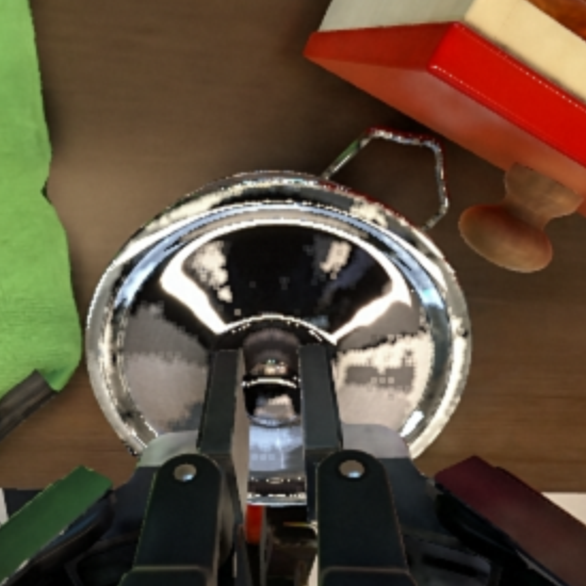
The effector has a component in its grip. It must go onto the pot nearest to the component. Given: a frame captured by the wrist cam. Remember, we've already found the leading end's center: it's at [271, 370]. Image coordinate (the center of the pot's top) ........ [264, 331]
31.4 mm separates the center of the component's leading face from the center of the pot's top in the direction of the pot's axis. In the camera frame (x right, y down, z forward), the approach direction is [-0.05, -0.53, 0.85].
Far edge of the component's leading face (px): [304, 498]
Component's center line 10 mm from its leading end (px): [271, 392]
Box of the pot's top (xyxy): [108, 169, 417, 447]
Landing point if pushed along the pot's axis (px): [258, 315]
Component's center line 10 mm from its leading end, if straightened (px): [277, 392]
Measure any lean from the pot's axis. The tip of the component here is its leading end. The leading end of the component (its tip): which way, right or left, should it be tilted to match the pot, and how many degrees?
Left, 7°
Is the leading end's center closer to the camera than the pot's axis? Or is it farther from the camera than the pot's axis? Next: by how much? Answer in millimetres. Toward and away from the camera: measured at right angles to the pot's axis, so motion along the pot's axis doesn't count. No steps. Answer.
Closer, 6.1 mm
